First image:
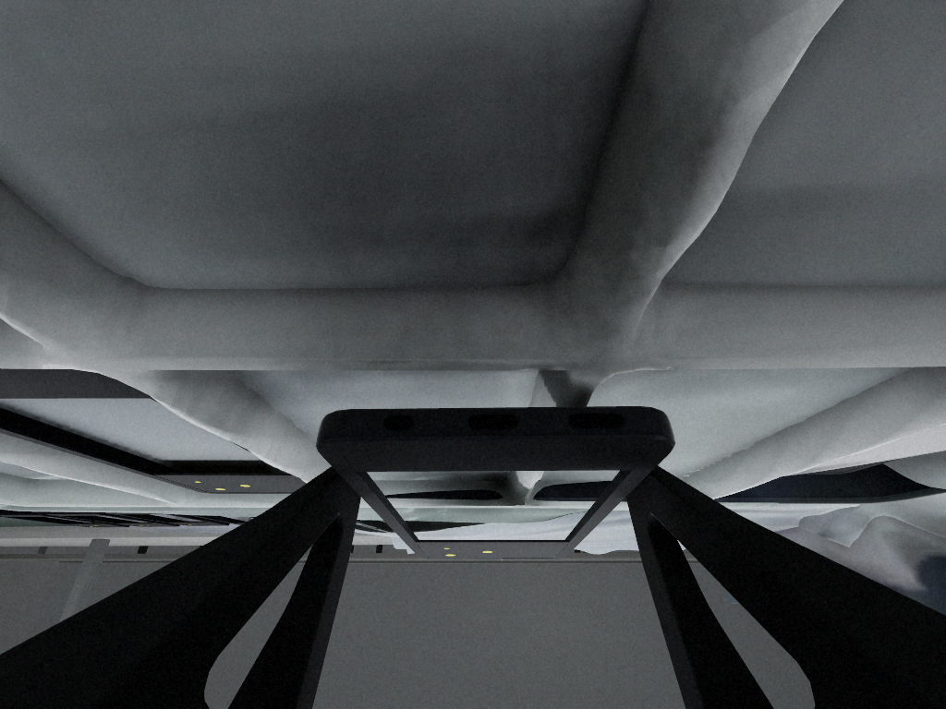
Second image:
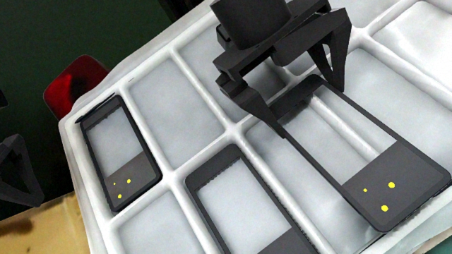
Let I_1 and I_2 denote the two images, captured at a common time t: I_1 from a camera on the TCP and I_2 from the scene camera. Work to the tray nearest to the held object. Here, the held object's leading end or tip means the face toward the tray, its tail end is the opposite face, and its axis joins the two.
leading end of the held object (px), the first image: (491, 506)
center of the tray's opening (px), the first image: (412, 470)
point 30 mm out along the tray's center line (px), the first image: (405, 558)
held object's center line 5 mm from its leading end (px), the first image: (492, 520)
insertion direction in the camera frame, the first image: [0.00, -0.88, 0.47]
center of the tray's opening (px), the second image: (316, 161)
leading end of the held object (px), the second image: (342, 142)
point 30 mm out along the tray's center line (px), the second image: (315, 152)
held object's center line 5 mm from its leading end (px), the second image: (342, 140)
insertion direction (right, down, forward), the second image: [0.30, 0.40, 0.87]
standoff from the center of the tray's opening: 12.5 mm
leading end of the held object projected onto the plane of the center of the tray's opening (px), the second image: (341, 146)
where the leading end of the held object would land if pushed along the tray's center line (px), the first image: (491, 471)
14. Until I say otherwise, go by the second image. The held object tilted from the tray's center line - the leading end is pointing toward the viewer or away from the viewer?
toward
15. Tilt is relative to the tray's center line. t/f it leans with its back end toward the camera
false
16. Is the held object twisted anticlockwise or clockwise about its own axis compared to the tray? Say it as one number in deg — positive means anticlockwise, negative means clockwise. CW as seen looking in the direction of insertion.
1
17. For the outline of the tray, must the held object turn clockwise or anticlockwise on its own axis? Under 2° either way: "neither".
neither
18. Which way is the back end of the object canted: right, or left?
It's canted left.
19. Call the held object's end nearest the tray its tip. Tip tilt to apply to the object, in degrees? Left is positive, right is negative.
+4°
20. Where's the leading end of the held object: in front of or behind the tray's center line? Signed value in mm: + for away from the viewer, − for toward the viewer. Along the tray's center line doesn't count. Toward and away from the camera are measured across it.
19.1
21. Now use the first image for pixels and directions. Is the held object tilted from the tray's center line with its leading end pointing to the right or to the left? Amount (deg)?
0°
